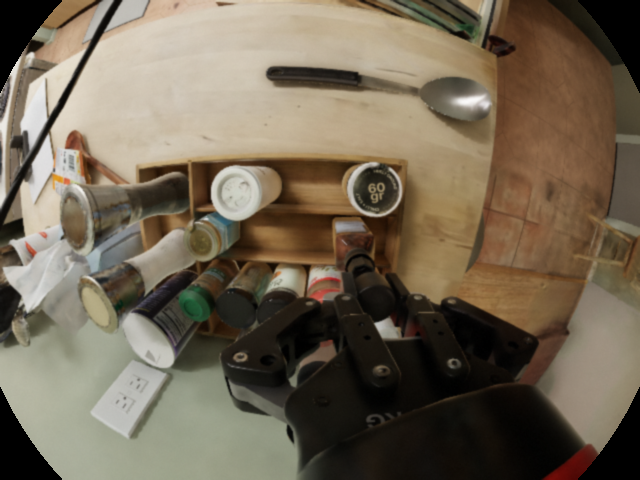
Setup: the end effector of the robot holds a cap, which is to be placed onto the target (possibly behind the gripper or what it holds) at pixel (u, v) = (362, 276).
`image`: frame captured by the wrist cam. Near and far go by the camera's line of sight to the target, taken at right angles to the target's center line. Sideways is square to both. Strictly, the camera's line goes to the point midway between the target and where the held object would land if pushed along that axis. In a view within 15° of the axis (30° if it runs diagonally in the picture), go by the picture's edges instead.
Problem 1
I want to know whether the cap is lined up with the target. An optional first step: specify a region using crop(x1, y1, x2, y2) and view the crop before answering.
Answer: crop(320, 230, 420, 330)
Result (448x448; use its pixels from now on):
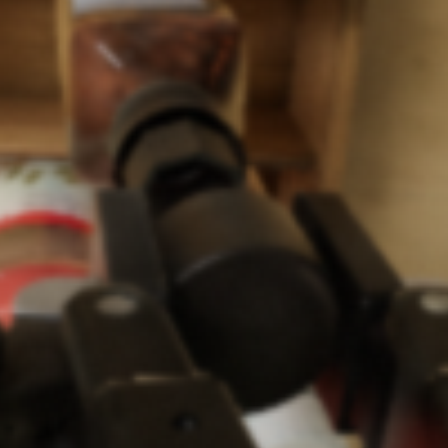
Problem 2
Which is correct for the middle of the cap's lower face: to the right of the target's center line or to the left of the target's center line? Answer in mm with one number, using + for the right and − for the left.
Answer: +2
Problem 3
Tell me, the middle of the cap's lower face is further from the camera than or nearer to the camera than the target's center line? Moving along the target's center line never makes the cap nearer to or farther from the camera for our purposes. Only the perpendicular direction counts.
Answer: Nearer
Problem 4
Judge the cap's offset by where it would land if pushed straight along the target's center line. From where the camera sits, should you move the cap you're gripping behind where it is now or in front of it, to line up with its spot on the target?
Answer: Behind
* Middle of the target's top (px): (191, 208)
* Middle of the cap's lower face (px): (222, 267)
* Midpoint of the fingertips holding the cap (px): (211, 249)
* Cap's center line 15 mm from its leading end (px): (240, 318)
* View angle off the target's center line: 26 degrees
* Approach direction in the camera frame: [0.02, -0.28, 0.96]
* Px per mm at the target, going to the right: 5.7
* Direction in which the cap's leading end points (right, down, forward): [0.02, -0.27, 0.96]
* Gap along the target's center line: 30 mm
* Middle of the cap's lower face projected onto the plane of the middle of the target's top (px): (193, 186)
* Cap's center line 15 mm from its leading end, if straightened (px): (240, 318)
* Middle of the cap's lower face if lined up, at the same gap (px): (219, 291)
